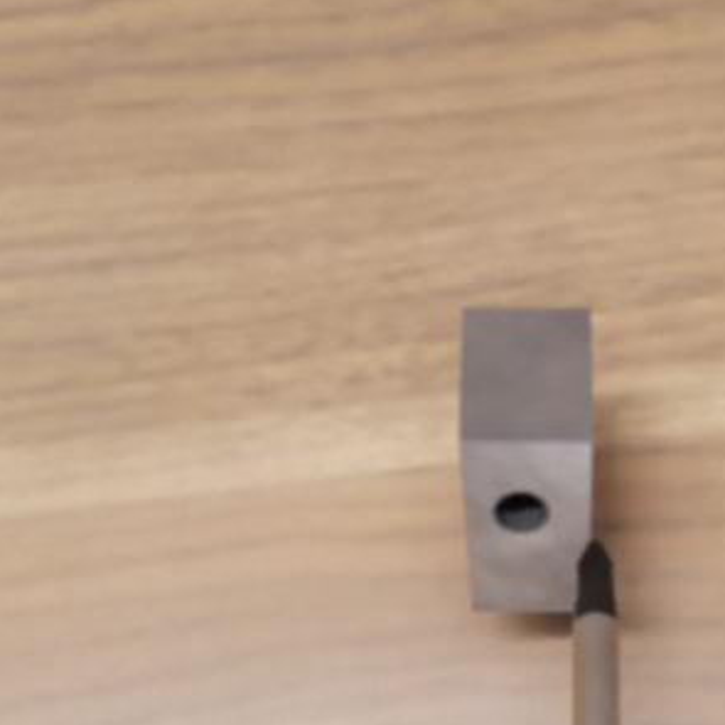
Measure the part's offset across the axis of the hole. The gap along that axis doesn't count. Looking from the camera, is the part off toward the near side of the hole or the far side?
Far side
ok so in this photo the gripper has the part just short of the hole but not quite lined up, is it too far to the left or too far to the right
too far to the right
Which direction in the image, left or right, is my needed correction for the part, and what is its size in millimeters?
Left, 10 mm
